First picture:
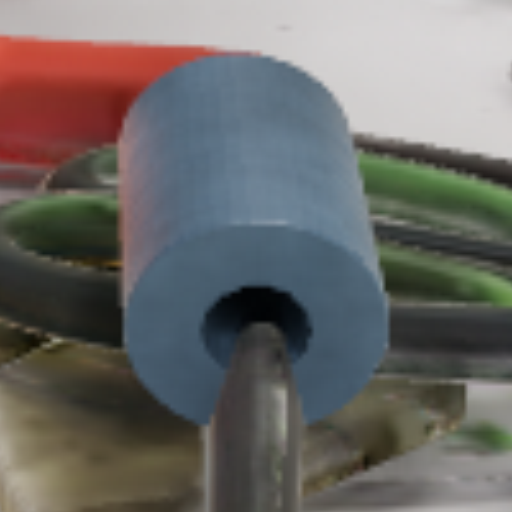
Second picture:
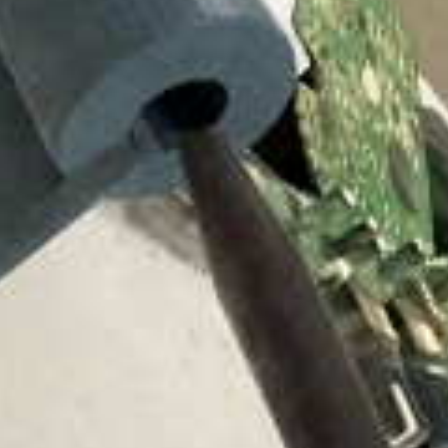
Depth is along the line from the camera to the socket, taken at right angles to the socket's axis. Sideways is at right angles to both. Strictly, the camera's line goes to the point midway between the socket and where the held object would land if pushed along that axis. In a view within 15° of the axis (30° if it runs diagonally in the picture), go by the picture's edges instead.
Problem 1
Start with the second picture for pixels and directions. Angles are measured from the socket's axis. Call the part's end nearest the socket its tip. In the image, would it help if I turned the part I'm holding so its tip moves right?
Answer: No
